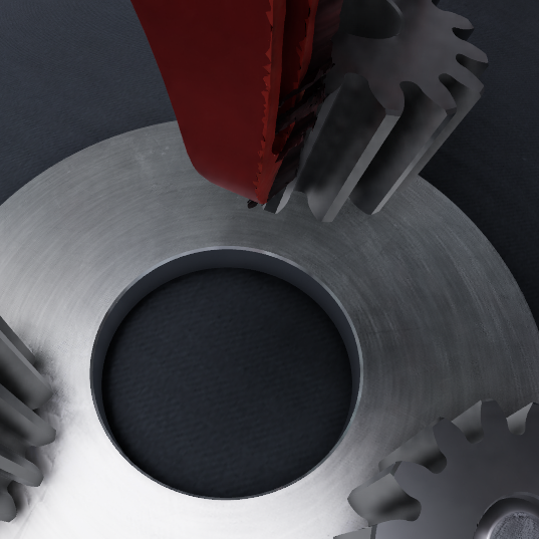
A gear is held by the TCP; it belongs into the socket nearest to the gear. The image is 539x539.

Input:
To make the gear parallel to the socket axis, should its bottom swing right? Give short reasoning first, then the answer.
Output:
Bottom at [301, 119]
20 mm back along its center line: [338, 32]
If it were straight, that would be at [317, 20]
The difference has a component of 21.0 px right
At about 7.05 px/mm, that's 21.0 / 7.05 = 3.0 mm
Its back end leans asin(3.0 / 20) = 9° that way, so its bottom points left
=> yes

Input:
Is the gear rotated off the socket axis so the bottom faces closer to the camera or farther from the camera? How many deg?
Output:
farther, 7°

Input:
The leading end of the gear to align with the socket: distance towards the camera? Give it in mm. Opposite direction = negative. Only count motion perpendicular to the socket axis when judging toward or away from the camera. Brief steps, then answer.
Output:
Bottom at [301, 119], socket at [226, 359]
Gap along the axis ≈ 28.9 mm
Pushed straight in, it lands at [285, 222]
Its miss has a component of 142.4 px farther from the camera
Scale that way ≈ 4.25 px/mm
Offset = 142.4 / 4.25 = 33.5 mm
=> 33.5

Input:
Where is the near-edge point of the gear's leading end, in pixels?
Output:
[293, 220]

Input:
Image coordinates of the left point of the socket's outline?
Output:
[93, 348]

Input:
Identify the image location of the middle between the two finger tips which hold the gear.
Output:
[299, 69]

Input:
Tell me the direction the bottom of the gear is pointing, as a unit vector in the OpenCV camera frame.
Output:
[-0.21, 0.21, 0.96]
